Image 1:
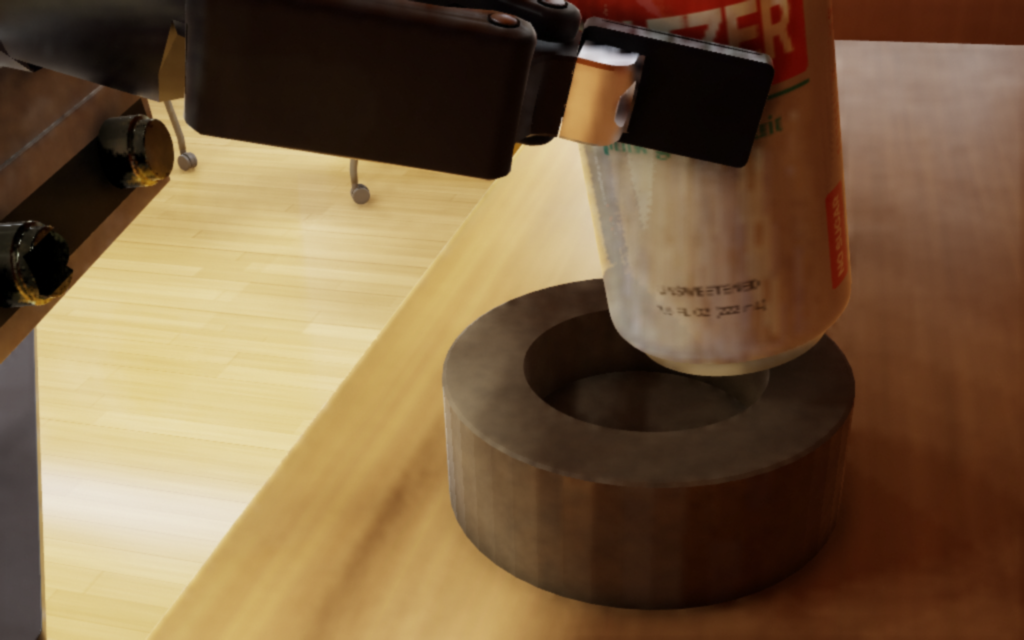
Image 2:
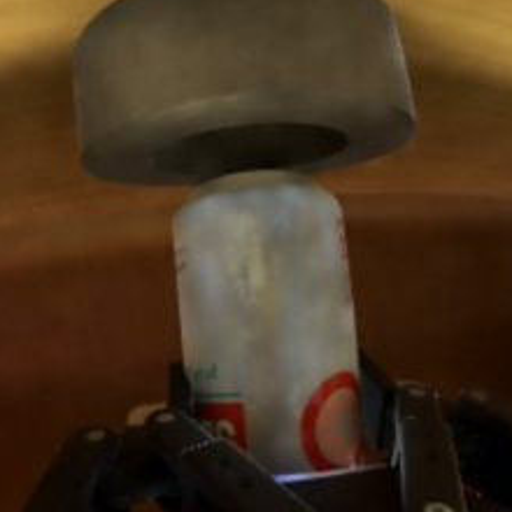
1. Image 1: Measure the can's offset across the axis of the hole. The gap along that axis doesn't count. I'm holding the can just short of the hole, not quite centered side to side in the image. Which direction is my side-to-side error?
Rightward.
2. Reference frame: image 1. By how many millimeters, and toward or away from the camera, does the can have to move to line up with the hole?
3.9 mm toward the camera.
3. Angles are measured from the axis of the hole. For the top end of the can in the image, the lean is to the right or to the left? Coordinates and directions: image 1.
left
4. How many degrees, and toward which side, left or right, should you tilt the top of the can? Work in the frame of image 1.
10.1 degrees, right
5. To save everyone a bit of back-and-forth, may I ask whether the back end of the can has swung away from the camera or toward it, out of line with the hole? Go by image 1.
Toward
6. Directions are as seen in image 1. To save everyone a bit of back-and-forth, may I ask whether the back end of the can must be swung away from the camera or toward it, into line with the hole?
Away
